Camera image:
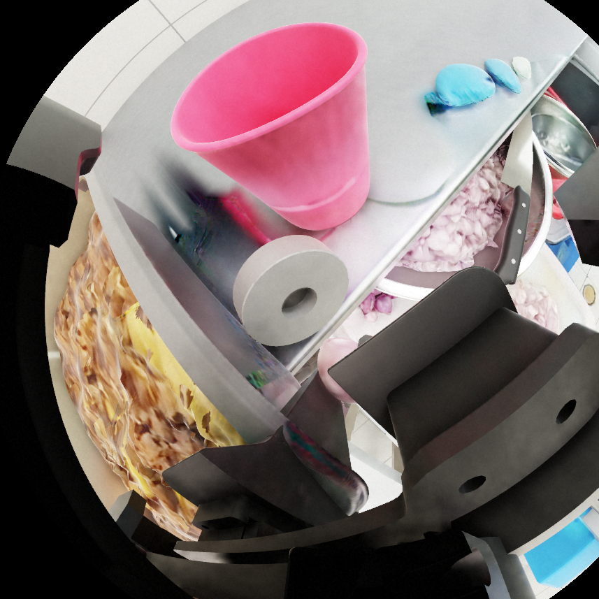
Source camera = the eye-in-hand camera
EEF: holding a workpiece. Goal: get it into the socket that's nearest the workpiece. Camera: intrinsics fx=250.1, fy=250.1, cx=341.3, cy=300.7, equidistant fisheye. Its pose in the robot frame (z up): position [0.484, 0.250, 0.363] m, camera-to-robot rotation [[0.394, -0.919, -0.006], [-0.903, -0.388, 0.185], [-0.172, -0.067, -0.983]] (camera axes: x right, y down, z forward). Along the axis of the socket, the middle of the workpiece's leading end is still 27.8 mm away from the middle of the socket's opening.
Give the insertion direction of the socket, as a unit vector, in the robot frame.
[0.33, 0.84, -0.43]
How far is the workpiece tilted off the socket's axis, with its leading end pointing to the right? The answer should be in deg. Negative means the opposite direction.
+2
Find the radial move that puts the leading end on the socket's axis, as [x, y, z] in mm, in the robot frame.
[0.3, -0.1, 0.1]
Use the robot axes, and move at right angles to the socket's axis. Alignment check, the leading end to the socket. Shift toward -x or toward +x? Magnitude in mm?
0 mm
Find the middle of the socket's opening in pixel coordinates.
(299, 303)
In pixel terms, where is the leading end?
(326, 340)
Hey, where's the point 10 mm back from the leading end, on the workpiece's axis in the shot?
(337, 355)
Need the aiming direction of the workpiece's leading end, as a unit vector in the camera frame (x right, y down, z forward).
[-0.50, -0.55, 0.67]
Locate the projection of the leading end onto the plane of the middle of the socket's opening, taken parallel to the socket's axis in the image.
(299, 304)
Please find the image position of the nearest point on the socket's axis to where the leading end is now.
(327, 340)
